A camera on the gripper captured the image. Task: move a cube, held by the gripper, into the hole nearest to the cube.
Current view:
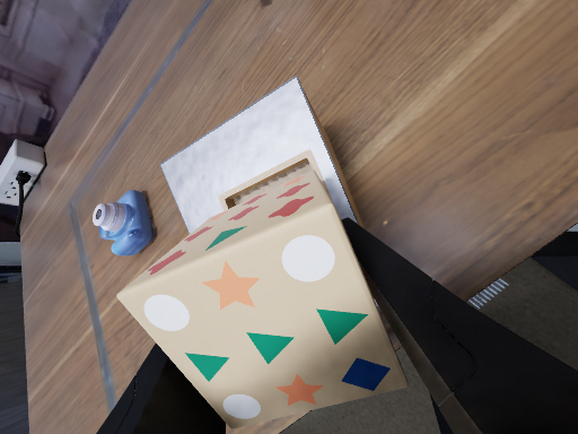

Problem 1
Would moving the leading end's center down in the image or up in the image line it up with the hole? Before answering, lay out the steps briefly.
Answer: Leading end at [284, 244], hole at [281, 224]
Gap along the axis ≈ 17.4 mm
Pushed straight in, it lands at [293, 236]
Its miss has a component of 11.0 px down in the image
Scale that way ≈ 1.66 px/mm
Offset = 11.0 / 1.66 = 6.6 mm
=> up

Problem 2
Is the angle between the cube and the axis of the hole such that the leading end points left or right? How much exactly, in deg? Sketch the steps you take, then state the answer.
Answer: Leading end at [284, 244]
50 mm back along its center line: [272, 323]
If it were straight, that would be at [231, 288]
The difference has a component of 37.2 px right
At about 3.27 px/mm, that's 37.2 / 3.27 = 11.4 mm
Its back end leans asin(11.4 / 50) = 13° that way, so its leading end points left
=> left, 13°

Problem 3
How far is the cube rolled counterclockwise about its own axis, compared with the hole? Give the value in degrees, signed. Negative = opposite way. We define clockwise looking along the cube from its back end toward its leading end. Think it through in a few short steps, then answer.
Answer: Across its leading end, its midline runs from [237, 263] to [337, 222]
Matched to the hole, that would run from [237, 263] to [336, 222]
So it's rolled about 1° clockwise
=> -1

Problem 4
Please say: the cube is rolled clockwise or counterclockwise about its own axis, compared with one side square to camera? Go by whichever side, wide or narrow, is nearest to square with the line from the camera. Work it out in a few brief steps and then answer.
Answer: Across its leading end, its midline runs from [237, 263] to [337, 222]
Square to the camera, that would run from [229, 235] to [339, 252]
So it's rolled about 33° counterclockwise
=> counterclockwise

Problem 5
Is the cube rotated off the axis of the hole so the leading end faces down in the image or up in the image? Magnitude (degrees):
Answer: up, 12°

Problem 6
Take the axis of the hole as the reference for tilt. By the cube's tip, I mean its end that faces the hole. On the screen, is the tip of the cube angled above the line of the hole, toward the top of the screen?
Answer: Yes

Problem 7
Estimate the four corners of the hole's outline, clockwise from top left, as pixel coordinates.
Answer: [224, 199], [307, 157], [348, 254], [260, 283]

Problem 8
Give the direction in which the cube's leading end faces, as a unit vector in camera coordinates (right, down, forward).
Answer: [0.05, -0.33, 0.94]

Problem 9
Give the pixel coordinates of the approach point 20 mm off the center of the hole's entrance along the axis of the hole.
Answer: [269, 231]

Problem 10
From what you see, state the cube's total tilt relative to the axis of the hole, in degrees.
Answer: 18°
